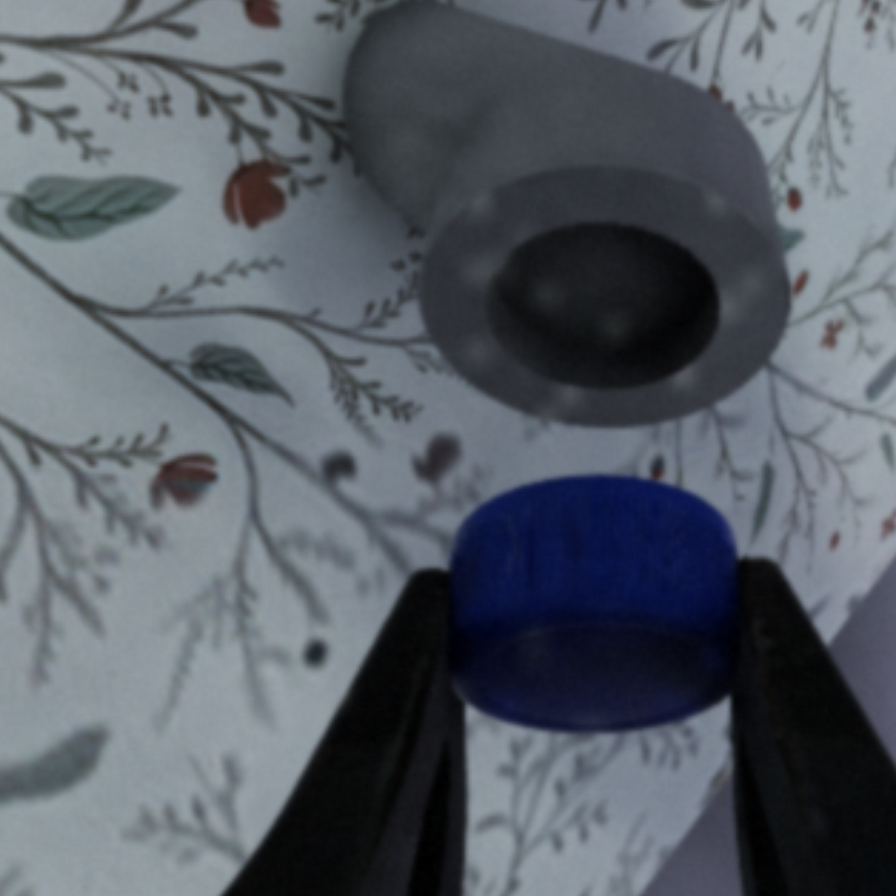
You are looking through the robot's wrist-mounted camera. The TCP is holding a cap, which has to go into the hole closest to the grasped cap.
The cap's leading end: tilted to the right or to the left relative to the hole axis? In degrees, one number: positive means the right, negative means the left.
-4
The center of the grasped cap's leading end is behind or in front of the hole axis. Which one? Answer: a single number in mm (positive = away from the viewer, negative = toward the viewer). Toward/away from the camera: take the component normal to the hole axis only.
1
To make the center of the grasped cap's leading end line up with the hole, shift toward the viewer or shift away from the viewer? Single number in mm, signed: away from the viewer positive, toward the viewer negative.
-1
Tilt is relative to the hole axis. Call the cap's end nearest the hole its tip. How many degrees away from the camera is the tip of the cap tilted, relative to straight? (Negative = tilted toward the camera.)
-2°
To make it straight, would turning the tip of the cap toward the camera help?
No
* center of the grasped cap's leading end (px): [593, 554]
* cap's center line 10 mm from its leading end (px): [596, 653]
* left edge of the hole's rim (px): [485, 307]
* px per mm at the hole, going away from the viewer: 5.2
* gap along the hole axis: 35 mm
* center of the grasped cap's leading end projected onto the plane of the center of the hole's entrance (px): [602, 315]
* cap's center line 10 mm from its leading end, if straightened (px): [589, 651]
